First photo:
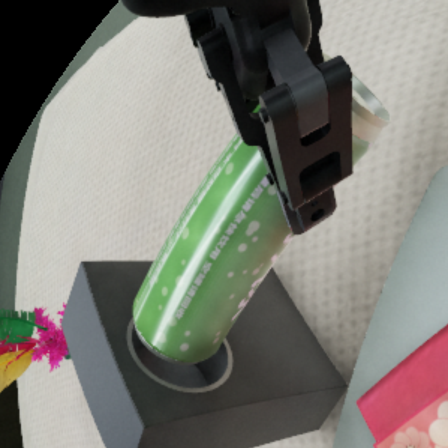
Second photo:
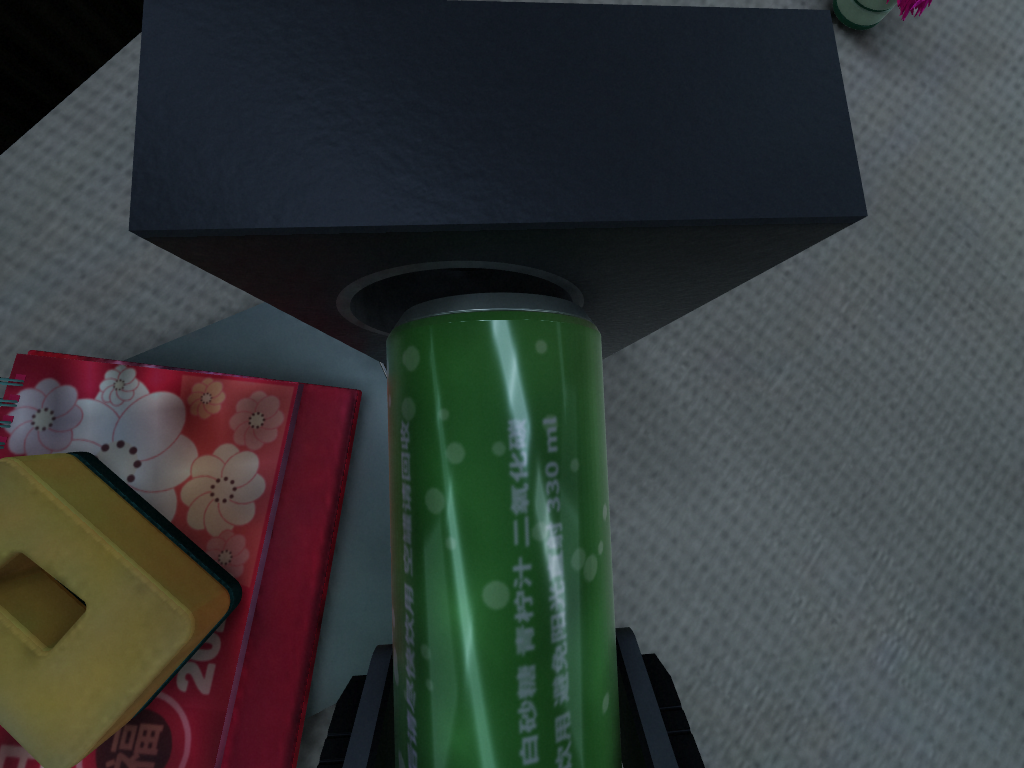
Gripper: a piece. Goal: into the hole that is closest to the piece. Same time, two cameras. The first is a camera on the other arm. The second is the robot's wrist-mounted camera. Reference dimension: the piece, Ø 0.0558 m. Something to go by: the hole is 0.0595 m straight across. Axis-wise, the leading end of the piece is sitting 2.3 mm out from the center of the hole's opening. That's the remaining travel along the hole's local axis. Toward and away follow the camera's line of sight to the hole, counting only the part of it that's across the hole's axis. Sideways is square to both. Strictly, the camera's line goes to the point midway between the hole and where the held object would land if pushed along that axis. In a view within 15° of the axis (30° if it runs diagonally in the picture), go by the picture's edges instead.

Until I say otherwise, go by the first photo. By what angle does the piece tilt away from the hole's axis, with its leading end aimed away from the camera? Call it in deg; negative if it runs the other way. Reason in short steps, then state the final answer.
Leading end at (172, 331)
50 mm back along its center line: (219, 251)
If it were straight, that would be at (213, 249)
The difference has a component of 1.5 px away from the camera
At about 1.05 px/mm, that's 1.5 / 1.05 = 1.4 mm
Its back end leans asin(1.4 / 50) = 2° that way, so its leading end points toward the camera
Final answer: -2
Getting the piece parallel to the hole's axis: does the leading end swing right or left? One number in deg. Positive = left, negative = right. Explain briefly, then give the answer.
Leading end at (172, 331)
50 mm back along its center line: (219, 251)
If it were straight, that would be at (213, 249)
The difference has a component of 5.6 px right
At about 1.86 px/mm, that's 5.6 / 1.86 = 3.0 mm
Its back end leans asin(3.0 / 50) = 3° that way, so its leading end points left
Final answer: -3
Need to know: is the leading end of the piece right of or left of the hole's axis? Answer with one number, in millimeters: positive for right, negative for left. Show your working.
Leading end at (172, 331), hole at (181, 345)
Gap along the axis ≈ 2.3 mm
Pushed straight in, it lands at (170, 335)
Its miss has a component of 13.4 px left
Scale that way ≈ 1.72 px/mm
Offset = 13.4 / 1.72 = 7.8 mm
Final answer: -7.8
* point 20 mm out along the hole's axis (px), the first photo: (195, 313)
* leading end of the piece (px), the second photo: (494, 318)
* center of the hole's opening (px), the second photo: (466, 315)
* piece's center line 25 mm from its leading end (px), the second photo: (497, 410)
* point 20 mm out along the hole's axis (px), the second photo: (469, 385)
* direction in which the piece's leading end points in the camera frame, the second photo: [-0.04, -1.00, 0.04]
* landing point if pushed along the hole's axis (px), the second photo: (494, 310)
